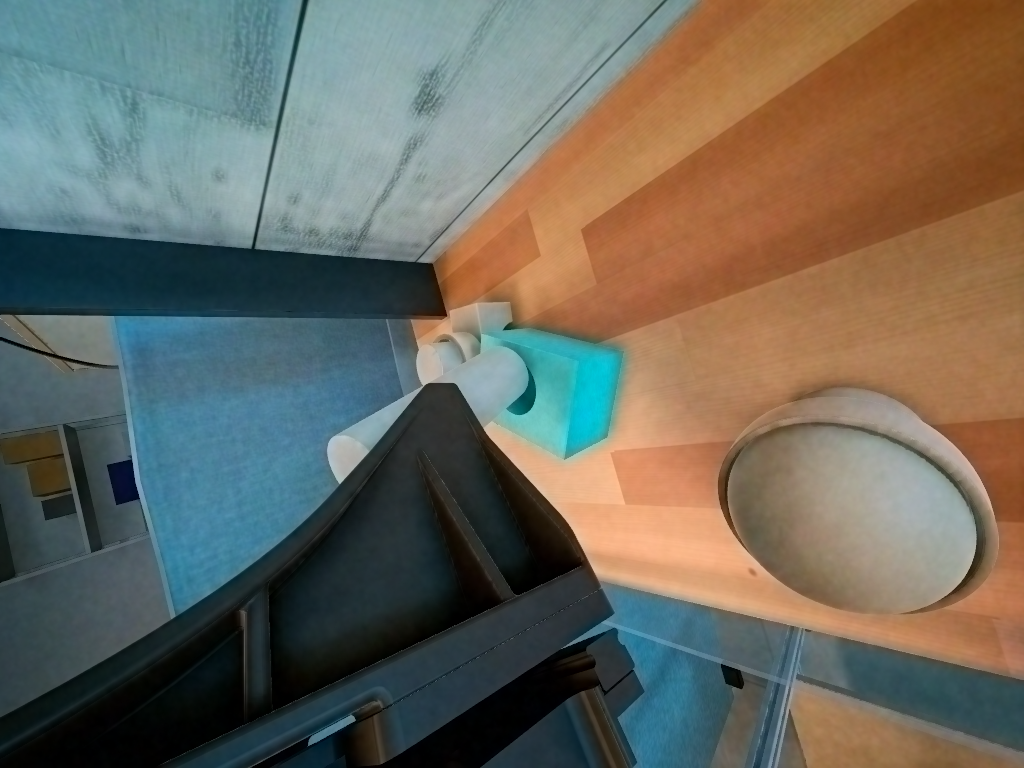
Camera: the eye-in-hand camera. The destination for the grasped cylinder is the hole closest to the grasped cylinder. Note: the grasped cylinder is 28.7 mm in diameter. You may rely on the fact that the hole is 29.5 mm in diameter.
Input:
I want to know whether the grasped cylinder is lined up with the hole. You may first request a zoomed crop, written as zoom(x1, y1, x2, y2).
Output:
zoom(420, 310, 570, 460)
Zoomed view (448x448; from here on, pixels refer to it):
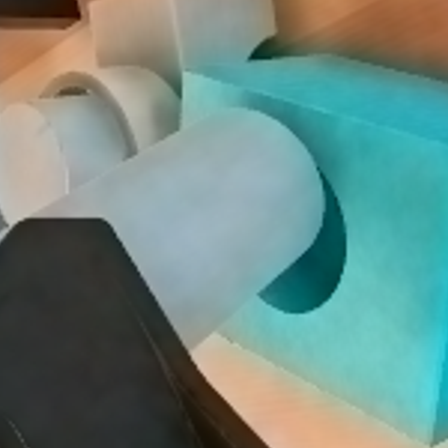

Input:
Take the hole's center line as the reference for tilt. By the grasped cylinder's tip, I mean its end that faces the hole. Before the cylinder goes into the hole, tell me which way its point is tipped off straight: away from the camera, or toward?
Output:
Away

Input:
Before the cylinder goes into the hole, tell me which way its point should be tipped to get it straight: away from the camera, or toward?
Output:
Toward

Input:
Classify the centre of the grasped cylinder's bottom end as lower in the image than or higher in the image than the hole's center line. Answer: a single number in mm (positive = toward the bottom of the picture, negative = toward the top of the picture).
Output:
-8.5

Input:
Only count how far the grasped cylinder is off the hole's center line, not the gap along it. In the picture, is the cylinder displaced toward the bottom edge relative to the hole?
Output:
No

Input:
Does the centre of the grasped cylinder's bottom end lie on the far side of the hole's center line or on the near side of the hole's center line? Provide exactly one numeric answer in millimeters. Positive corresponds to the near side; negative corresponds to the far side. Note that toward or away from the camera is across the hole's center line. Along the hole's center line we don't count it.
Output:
-0.2

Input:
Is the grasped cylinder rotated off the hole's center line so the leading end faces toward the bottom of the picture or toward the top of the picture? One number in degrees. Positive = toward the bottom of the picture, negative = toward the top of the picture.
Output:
-15

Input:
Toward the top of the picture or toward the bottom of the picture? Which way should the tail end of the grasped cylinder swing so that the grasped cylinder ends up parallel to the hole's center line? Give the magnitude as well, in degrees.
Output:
15° up
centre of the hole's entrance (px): [282, 231]
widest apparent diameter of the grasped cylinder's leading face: 168 px
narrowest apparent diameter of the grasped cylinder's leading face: 132 px
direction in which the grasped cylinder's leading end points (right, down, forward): [0.48, -0.38, 0.79]
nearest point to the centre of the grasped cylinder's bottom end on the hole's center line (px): [261, 236]
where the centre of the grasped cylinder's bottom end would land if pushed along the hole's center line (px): [271, 183]
